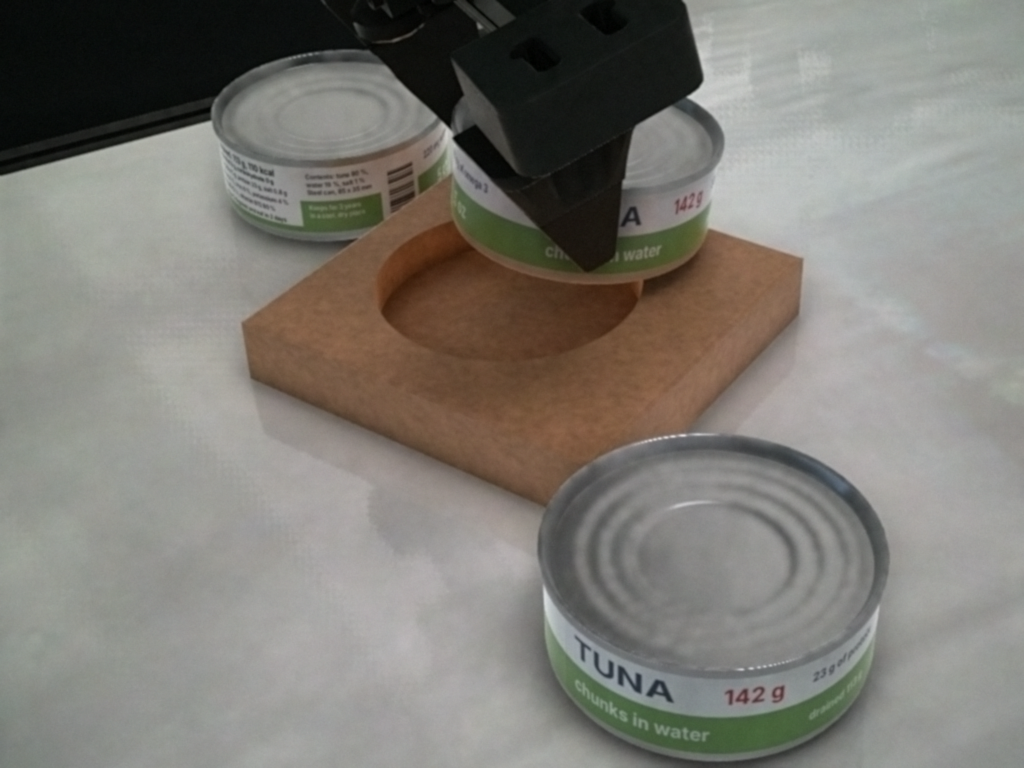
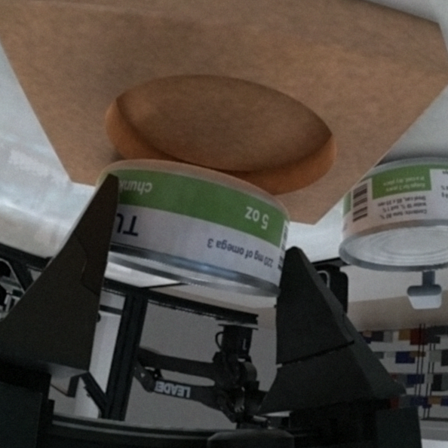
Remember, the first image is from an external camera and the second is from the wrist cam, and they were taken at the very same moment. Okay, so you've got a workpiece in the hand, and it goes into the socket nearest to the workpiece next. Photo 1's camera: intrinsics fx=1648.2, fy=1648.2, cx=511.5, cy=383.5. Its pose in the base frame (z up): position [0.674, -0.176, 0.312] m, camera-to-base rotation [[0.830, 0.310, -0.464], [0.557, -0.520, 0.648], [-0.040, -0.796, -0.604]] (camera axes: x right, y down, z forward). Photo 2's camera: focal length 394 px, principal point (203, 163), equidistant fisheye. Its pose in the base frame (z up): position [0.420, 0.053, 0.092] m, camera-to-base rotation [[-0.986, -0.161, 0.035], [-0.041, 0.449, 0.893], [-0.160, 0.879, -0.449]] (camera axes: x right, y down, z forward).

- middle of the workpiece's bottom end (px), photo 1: (578, 223)
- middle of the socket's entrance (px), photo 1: (508, 281)
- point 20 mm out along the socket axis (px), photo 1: (505, 227)
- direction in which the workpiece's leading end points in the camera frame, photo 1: [-0.07, 0.83, 0.56]
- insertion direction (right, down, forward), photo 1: [0.04, 0.80, 0.60]
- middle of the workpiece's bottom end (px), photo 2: (195, 196)
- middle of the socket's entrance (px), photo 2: (218, 150)
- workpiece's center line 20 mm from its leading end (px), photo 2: (184, 241)
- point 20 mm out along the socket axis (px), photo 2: (210, 201)
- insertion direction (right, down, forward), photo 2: [0.16, -0.88, 0.45]
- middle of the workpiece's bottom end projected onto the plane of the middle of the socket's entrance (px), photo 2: (197, 182)
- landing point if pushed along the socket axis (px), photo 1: (578, 241)
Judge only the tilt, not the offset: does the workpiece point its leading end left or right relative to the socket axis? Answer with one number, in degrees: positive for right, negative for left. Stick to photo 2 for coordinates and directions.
3
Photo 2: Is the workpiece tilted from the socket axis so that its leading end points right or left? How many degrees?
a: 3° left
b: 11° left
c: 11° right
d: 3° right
d
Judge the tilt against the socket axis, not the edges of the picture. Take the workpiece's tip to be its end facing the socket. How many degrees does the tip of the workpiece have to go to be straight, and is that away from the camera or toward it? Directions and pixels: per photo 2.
6°, away from the camera
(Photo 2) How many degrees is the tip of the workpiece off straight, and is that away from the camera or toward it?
6°, toward the camera
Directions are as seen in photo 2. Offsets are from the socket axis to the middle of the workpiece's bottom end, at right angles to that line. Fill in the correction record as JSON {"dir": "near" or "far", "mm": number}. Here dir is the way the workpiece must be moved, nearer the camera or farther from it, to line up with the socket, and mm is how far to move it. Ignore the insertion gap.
{"dir": "near", "mm": 31}
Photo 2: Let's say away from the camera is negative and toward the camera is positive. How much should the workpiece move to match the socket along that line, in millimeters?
+31 mm
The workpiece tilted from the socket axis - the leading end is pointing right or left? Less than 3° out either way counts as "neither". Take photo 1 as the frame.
left
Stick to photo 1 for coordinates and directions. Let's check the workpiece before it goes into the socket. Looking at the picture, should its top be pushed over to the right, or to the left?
Left
